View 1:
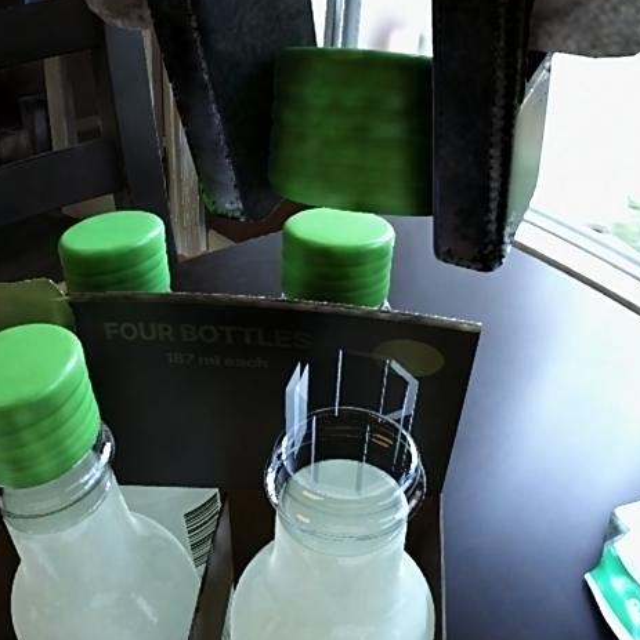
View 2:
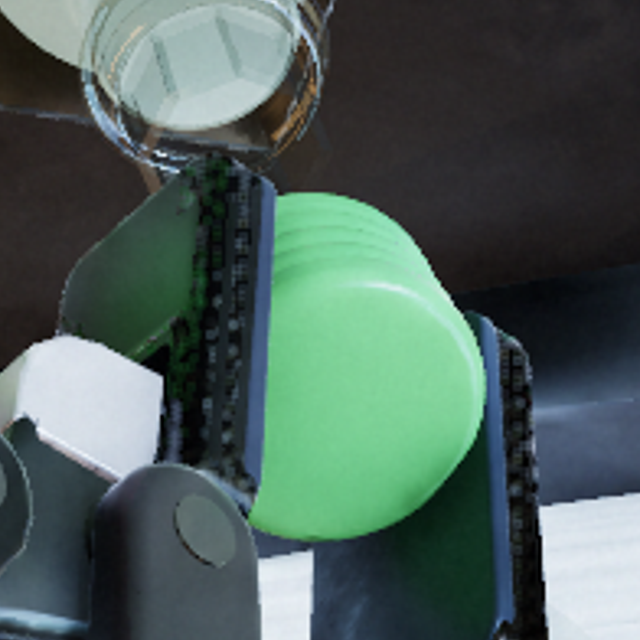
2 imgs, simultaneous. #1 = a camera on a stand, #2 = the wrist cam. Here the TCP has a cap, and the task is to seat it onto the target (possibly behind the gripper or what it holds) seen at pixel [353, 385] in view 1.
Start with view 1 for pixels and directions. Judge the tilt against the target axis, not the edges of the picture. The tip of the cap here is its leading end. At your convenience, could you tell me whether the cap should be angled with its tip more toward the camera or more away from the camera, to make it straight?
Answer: Away
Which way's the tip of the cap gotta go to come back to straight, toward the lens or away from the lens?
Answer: Away
